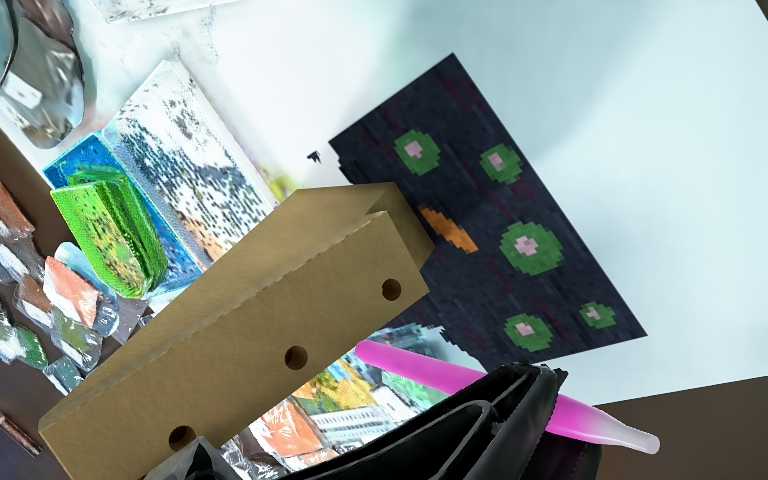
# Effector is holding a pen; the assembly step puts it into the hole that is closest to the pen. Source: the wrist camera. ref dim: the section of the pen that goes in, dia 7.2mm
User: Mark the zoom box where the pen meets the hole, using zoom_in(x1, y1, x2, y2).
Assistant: zoom_in(240, 260, 420, 440)
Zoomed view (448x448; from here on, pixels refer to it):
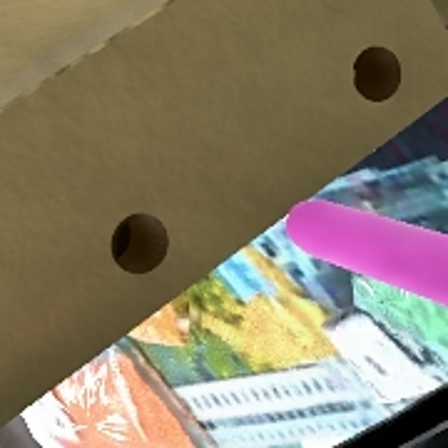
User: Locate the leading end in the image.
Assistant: (307,224)
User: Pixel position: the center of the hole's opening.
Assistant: (139,243)
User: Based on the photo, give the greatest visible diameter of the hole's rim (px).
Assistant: 62 px
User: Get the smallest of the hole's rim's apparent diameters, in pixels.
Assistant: 57 px
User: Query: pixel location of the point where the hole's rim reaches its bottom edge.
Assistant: (133,274)
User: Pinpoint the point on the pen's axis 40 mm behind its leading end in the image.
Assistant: (442,267)
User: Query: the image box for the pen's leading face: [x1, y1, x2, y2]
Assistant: [284, 199, 329, 248]
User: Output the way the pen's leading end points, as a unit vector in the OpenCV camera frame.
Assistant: [-0.39, 0.04, 0.92]
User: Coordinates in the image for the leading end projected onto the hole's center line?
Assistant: (225,264)
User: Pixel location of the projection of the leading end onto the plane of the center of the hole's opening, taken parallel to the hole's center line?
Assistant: (214,208)
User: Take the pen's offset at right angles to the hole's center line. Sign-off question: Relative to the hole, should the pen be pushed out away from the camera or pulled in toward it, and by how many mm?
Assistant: In toward the camera, 10.2 mm
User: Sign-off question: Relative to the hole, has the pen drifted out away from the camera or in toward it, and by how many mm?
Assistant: Out away from the camera, 10.2 mm
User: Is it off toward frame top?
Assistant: Yes
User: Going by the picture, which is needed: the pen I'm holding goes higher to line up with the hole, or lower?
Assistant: lower
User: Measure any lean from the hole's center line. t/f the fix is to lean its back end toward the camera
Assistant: false
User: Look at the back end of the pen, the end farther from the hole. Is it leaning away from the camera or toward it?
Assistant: Toward it
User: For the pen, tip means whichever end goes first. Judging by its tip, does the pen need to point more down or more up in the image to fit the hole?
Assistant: down
